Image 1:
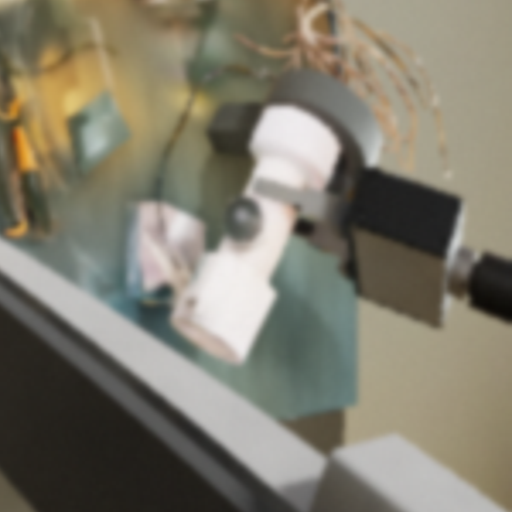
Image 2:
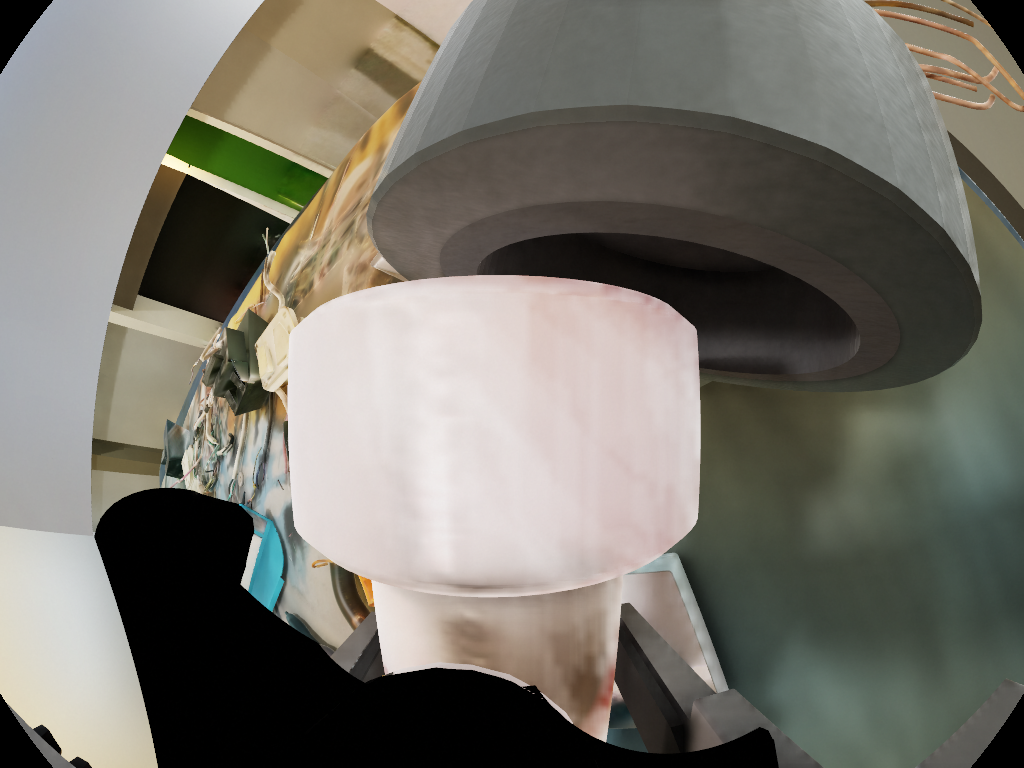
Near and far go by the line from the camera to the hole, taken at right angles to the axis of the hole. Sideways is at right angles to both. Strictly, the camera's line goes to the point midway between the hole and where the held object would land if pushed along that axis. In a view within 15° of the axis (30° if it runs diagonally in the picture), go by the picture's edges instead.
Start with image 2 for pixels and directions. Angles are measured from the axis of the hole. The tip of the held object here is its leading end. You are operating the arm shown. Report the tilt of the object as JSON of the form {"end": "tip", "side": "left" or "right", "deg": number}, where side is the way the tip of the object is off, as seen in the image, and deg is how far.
{"end": "tip", "side": "left", "deg": 14}

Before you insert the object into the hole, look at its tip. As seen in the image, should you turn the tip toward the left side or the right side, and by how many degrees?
The right side, 14 degrees

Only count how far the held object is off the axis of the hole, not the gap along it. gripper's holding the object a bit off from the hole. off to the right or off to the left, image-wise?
to the left
